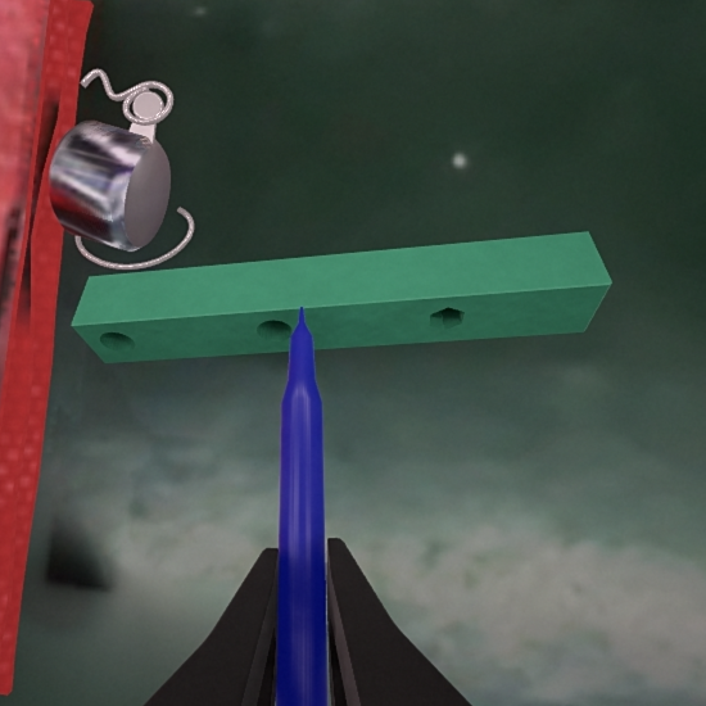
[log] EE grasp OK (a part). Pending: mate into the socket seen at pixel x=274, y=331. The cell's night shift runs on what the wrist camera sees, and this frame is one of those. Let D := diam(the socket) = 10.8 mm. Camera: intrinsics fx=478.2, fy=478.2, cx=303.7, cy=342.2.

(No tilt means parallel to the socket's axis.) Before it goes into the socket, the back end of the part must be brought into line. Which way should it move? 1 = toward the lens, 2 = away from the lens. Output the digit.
1
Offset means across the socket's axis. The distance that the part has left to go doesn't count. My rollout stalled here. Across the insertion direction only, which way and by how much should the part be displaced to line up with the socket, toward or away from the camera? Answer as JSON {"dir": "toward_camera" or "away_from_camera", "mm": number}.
{"dir": "away_from_camera", "mm": 16.4}
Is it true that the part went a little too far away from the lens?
No
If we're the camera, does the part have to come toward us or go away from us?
away from us
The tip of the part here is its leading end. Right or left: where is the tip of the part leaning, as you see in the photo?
left
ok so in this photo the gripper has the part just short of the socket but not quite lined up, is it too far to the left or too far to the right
too far to the right
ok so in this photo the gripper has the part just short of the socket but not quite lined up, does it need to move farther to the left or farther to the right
farther to the left
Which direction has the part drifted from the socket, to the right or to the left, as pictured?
It has drifted to the right.
